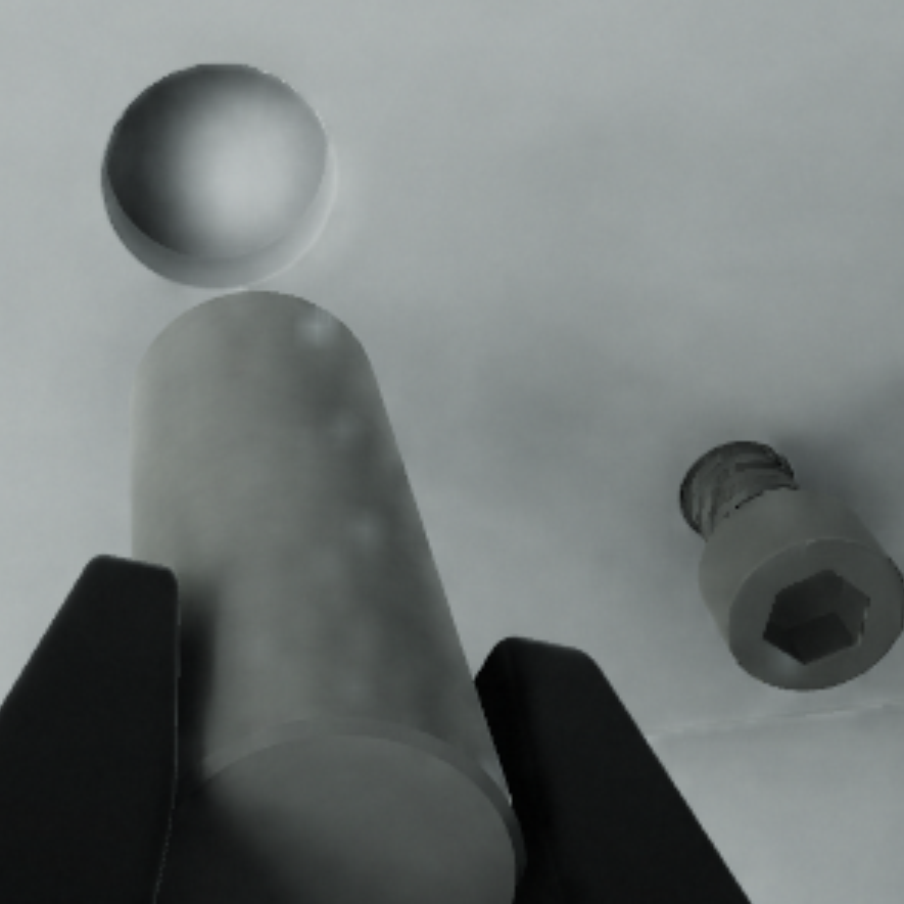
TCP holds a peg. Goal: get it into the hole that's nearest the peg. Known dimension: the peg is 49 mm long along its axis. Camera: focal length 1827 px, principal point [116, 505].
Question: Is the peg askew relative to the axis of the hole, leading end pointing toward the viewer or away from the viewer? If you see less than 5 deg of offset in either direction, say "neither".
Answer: neither
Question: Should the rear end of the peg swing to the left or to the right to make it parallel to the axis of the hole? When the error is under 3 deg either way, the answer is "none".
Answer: none
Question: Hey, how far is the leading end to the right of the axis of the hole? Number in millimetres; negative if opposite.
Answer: 0.6
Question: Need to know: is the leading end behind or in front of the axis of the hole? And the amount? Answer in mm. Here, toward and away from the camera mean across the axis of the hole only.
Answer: behind, 8.0 mm
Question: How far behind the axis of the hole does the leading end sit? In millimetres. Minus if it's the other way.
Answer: 8.0
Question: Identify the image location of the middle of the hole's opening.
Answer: [218, 180]
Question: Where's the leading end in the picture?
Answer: [253, 405]
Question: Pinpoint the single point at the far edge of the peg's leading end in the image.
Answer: [265, 514]
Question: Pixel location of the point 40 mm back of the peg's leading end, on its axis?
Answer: [310, 759]
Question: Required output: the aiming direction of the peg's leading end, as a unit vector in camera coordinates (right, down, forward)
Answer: [0.00, -0.45, 0.89]
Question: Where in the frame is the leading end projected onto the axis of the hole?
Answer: [230, 290]
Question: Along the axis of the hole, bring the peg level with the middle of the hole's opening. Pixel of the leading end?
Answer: [238, 280]
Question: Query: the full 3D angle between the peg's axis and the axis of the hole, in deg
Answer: 1.0 deg
